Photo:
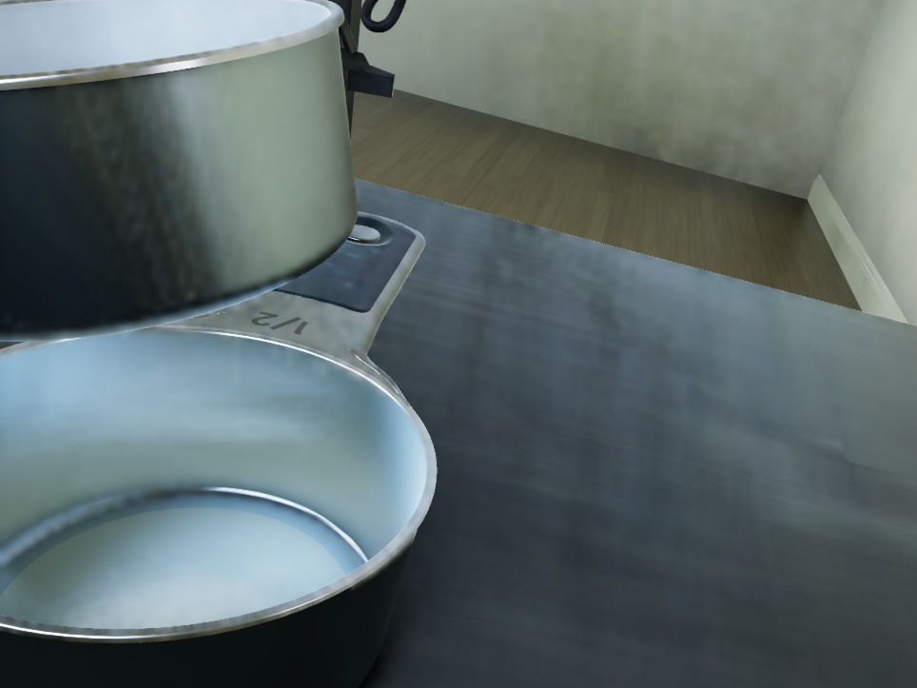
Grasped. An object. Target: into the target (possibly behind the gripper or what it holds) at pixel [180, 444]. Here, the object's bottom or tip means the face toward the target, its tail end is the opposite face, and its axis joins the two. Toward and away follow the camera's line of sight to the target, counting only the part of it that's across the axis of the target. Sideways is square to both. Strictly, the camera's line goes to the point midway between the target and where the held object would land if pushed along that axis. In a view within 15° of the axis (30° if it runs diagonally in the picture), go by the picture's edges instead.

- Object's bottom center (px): (143, 247)
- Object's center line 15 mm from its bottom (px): (101, 126)
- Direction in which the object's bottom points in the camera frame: [0.02, 0.83, 0.55]
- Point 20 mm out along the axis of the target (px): (177, 319)
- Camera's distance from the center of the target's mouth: 13.4 cm
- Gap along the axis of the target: 28.5 mm
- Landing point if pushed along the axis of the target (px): (151, 432)

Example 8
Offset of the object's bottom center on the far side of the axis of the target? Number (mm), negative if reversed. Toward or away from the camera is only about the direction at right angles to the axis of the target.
3.2

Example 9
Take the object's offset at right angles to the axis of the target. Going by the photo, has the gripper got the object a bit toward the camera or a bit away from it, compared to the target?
A bit away from the camera, 3.2 mm.

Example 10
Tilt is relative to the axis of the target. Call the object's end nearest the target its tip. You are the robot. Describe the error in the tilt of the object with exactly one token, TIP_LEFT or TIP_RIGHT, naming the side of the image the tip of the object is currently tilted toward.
TIP_RIGHT

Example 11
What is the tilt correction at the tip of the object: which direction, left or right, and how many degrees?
Left, 14°

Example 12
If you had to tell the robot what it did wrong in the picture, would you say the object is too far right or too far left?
I'd say it's too far left.

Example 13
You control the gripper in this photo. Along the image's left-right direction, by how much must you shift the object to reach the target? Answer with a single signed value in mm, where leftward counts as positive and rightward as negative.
-3.6 mm
